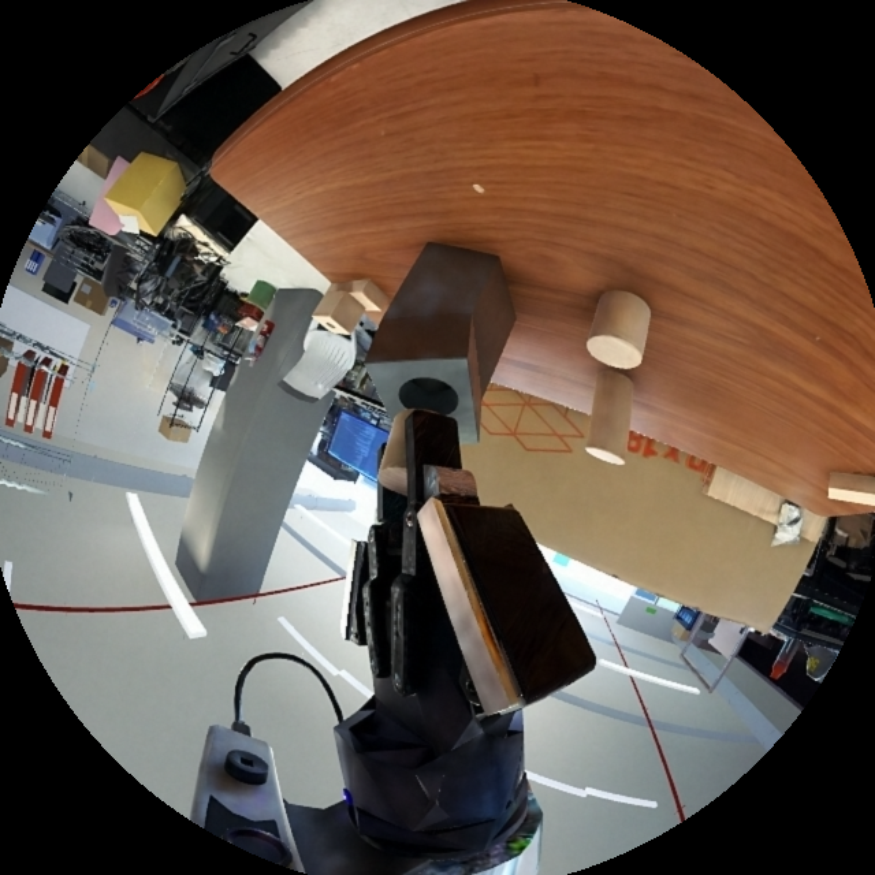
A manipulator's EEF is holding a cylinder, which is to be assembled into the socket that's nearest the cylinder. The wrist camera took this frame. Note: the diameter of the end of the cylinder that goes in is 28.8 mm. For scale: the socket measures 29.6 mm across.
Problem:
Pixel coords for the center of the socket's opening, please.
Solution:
[428, 398]
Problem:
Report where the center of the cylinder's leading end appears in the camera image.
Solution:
[423, 427]
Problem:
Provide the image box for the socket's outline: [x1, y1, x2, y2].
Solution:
[398, 377, 458, 417]
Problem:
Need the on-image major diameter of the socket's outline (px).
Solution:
61
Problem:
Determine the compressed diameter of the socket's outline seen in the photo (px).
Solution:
39
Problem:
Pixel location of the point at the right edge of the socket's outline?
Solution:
[458, 404]
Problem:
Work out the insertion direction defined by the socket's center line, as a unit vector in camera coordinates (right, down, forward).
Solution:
[0.13, -0.83, 0.54]
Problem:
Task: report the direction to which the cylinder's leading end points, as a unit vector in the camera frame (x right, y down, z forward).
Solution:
[0.17, -0.82, 0.55]
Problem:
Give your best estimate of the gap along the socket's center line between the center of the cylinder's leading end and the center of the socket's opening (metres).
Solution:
0.014
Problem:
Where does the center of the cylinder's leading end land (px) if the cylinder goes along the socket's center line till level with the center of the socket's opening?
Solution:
[427, 405]
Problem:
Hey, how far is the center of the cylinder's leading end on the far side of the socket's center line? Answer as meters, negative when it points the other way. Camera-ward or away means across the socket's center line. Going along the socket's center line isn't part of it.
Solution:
0.005
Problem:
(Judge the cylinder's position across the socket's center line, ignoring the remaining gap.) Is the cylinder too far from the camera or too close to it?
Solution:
Too far from the camera, by 5 mm.
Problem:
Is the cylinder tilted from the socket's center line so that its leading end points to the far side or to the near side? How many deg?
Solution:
1° to the far side
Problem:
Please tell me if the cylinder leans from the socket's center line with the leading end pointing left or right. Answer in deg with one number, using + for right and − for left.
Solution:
3
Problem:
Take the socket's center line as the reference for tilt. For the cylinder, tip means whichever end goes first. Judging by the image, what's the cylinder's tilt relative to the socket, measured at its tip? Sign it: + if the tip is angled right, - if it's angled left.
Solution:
3°
